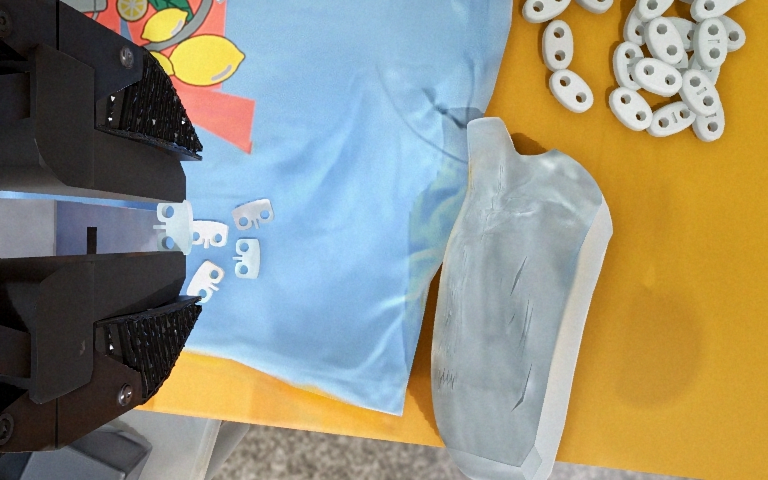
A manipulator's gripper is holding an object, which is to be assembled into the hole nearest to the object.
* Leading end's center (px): (155, 226)
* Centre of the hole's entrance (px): (91, 257)
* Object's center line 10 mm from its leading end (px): (184, 227)
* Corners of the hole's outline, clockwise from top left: (87, 226), (96, 227), (95, 288), (85, 290)
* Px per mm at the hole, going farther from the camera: 1.5
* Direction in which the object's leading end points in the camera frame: [-0.99, -0.01, 0.11]
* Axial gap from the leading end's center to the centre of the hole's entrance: 2.49 cm
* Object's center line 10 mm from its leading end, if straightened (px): (185, 227)
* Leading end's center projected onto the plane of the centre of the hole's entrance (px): (80, 225)
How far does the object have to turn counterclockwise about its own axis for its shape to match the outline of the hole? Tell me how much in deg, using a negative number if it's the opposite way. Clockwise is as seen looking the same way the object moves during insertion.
-1
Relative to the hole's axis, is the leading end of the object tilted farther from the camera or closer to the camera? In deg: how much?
Farther, 6°
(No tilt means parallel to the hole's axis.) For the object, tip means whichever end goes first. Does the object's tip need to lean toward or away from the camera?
It needs to lean toward the camera.
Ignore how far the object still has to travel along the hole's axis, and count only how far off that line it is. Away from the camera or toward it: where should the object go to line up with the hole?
Away from it
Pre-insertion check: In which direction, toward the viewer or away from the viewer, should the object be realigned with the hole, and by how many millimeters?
Away from the viewer, 7.7 mm
